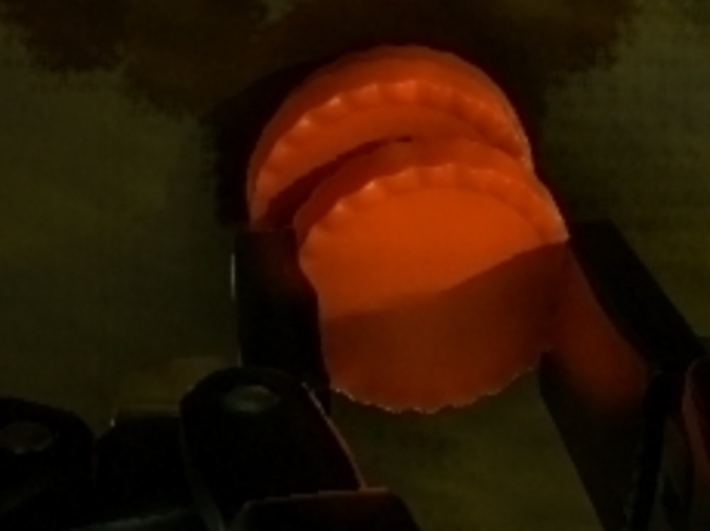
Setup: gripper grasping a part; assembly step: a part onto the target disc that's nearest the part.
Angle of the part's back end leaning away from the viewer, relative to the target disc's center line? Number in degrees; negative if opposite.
1
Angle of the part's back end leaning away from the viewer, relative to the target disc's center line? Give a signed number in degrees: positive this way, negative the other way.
1
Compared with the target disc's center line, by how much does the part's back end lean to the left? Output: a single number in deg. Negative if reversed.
1
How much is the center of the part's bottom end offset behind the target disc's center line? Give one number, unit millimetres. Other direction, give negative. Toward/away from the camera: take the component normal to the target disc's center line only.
6
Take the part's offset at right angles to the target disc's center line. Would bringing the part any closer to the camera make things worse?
No
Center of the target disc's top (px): x=394, y=214
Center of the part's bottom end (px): x=423, y=262
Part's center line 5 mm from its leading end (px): x=430, y=286
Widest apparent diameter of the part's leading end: 287 px
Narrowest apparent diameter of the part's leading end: 237 px
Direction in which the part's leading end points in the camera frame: [0.00, -0.35, 0.94]
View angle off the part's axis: 33°
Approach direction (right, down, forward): [-0.01, -0.33, 0.94]
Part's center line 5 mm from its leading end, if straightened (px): x=430, y=285
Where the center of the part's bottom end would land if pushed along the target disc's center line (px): x=421, y=255
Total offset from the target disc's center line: 6 mm
